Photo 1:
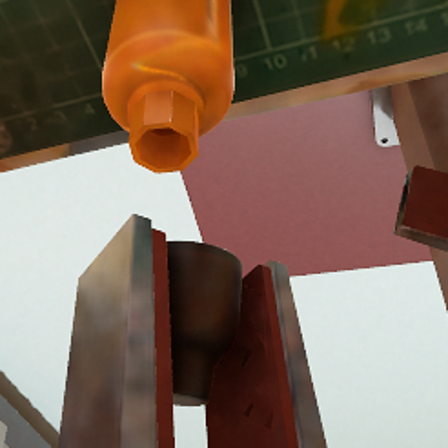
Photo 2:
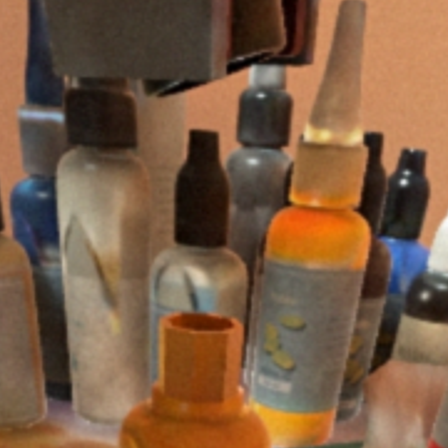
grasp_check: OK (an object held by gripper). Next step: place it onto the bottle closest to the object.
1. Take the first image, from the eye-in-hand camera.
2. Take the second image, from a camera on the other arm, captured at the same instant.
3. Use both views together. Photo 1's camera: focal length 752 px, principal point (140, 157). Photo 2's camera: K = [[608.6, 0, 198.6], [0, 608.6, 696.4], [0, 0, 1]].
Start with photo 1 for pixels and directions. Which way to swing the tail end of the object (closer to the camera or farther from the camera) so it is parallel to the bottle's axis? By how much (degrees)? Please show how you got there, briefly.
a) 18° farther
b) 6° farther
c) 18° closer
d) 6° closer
If it were straight, the object would be seen about 50° from end-on
It's seen about 68° from end-on
Its tail end leans 68 - 50 = 18° farther from the camera, so its leading end points closer to the camera
Answer: c
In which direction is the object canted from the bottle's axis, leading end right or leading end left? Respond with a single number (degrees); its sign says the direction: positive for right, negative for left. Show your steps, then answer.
Leading end at (189, 261)
20 mm back along its center line: (179, 371)
If it were straight, that would be at (186, 356)
The difference has a component of 5.9 px left
At about 6.06 px/mm, that's 5.9 / 6.06 = 1.0 mm
Its tail end leans asin(1.0 / 20) = 3° that way, so its leading end points right
Answer: 3
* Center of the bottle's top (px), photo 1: (163, 148)
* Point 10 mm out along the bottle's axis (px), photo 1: (160, 181)
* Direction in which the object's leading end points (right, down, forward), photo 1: [0.12, -0.86, 0.49]
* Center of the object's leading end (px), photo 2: (214, 74)
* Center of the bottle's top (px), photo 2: (201, 322)
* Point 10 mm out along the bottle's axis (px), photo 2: (205, 252)
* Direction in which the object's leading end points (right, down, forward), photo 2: [0.25, 0.73, 0.64]
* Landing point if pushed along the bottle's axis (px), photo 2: (200, 331)
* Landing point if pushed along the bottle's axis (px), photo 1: (192, 150)
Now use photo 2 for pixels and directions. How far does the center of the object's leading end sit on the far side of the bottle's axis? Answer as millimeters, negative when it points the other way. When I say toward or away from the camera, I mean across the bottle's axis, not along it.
-6.2
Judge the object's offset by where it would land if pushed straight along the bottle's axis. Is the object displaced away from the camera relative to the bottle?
No
